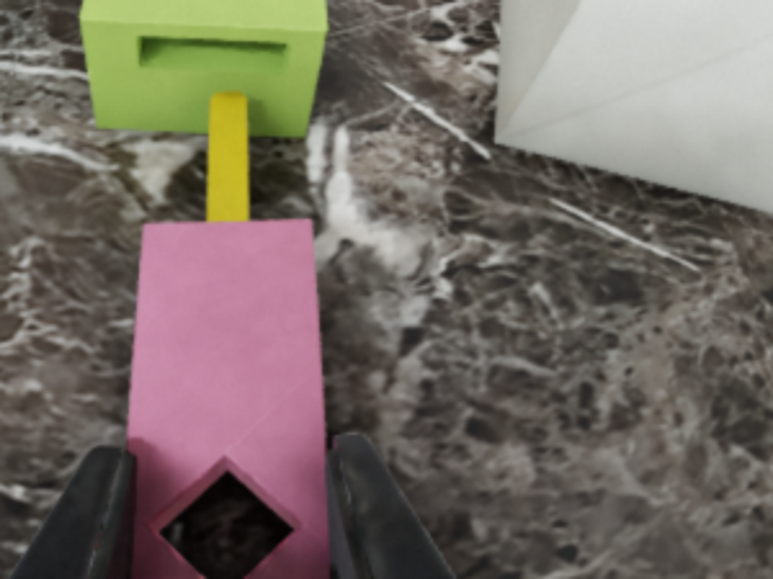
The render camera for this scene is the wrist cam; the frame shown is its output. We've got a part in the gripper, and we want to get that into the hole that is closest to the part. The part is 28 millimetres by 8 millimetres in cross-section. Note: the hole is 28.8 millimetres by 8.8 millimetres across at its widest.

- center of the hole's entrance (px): (213, 55)
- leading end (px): (229, 98)
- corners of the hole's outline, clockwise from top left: (136, 36), (291, 43), (286, 74), (138, 67)
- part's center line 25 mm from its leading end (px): (228, 204)
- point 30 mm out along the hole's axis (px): (205, 189)
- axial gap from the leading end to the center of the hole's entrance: 0.35 cm
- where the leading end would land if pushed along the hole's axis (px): (229, 85)
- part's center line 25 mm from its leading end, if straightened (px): (225, 208)
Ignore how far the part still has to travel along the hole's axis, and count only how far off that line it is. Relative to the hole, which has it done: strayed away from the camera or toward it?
away
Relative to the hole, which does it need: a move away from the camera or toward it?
toward
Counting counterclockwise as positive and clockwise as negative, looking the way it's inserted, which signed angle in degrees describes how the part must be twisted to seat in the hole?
-5°
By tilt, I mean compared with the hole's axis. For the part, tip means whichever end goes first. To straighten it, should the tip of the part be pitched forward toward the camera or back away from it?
The tip should be pitched forward toward the camera.
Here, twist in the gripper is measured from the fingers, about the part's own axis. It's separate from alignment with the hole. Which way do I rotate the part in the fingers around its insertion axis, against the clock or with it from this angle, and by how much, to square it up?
With the clock, 2°
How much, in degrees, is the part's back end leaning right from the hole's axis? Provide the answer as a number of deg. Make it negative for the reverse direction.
+1
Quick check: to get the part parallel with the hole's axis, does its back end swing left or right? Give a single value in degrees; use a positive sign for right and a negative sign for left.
-1
